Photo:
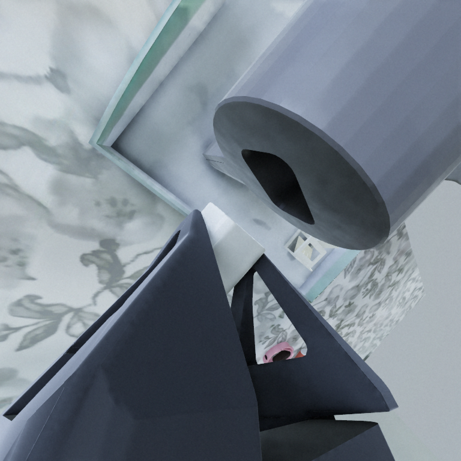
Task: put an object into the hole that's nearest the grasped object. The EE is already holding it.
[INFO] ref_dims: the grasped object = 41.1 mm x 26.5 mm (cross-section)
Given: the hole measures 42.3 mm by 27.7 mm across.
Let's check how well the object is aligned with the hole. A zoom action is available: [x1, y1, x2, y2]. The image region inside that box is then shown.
[160, 80, 360, 280]
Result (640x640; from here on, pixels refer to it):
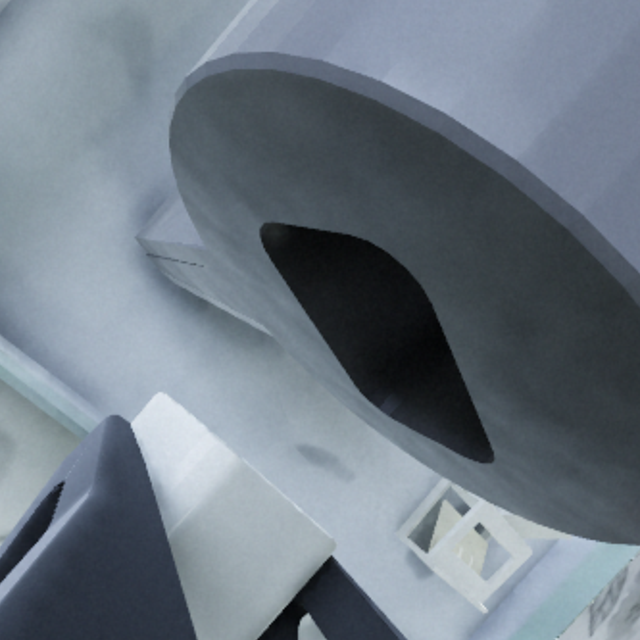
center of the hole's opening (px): [381, 355]
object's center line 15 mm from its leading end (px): [199, 531]
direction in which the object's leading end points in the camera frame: [0.65, -0.76, -0.04]
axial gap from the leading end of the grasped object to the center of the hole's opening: 22.6 mm
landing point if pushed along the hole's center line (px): [337, 375]
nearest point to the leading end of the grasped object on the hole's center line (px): [268, 481]
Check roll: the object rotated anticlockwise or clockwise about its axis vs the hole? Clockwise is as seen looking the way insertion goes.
anticlockwise
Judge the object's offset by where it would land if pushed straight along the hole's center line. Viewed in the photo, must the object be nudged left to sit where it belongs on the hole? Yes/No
No
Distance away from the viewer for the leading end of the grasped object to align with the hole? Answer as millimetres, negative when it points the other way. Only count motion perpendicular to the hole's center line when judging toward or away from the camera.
-22.5
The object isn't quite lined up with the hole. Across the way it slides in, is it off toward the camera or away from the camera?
away
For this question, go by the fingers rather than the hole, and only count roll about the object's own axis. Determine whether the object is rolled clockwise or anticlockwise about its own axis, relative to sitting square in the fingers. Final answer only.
clockwise
